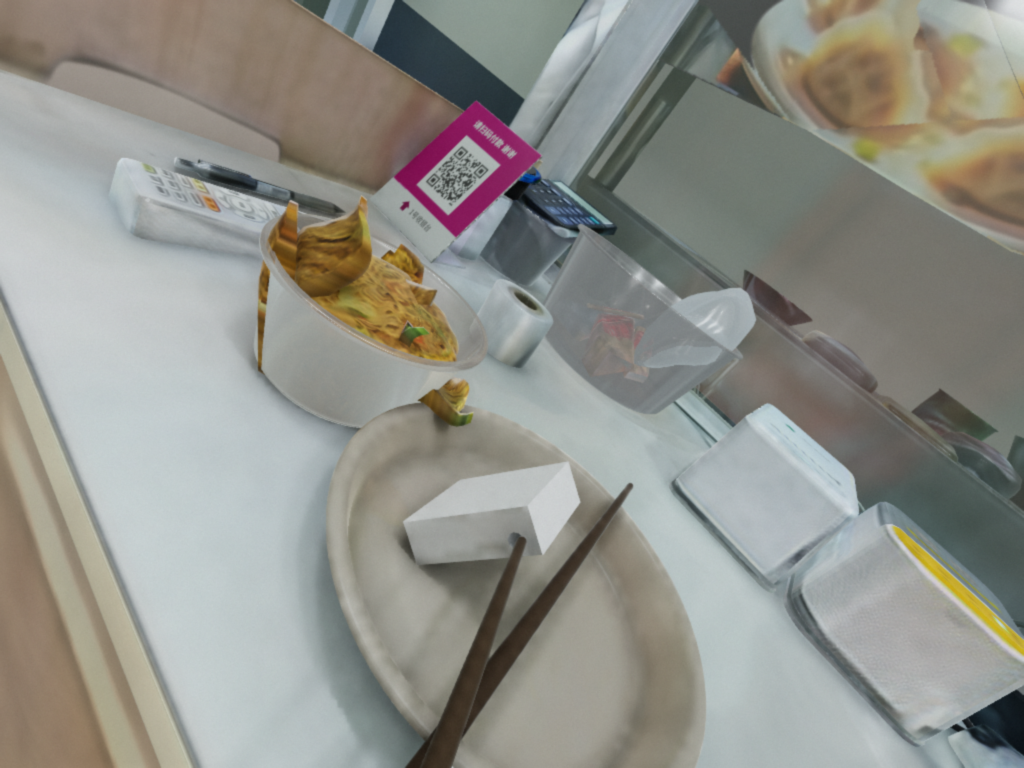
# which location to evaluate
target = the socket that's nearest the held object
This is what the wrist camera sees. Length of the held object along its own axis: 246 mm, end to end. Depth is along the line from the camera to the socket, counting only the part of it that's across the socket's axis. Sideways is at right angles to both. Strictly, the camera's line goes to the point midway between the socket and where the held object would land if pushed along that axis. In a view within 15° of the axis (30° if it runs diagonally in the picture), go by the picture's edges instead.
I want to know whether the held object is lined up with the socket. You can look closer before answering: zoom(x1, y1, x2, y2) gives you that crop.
zoom(470, 490, 570, 590)
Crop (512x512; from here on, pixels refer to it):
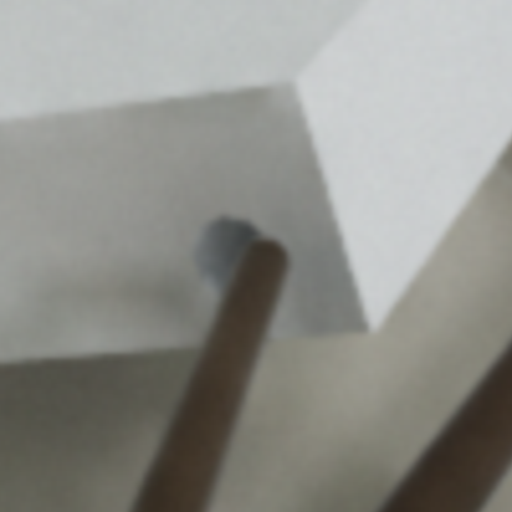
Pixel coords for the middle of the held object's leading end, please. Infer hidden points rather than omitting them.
(269, 252)
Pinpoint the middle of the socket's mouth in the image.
(235, 260)
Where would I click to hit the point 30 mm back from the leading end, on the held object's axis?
(179, 489)
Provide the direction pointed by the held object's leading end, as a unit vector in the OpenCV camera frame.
[0.21, -0.20, 0.96]
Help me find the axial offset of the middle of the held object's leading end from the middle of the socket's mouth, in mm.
1.6 mm
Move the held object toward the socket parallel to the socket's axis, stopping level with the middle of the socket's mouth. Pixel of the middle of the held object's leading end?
(277, 242)
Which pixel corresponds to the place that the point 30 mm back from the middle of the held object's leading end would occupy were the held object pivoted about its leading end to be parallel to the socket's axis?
(86, 473)
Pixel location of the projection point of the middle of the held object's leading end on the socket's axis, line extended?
(226, 270)
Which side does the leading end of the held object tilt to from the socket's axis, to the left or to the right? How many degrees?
Left, 10°
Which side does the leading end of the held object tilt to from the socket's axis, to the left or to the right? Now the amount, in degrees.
Left, 10°
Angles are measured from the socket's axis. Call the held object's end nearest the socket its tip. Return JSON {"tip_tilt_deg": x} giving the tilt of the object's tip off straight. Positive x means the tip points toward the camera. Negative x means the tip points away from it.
{"tip_tilt_deg": -7}
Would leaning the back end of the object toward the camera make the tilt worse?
Yes
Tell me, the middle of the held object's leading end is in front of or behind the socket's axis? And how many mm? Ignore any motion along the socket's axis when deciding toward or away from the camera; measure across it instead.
In front, 3.8 mm
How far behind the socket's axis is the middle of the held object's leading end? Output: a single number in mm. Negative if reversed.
-3.8
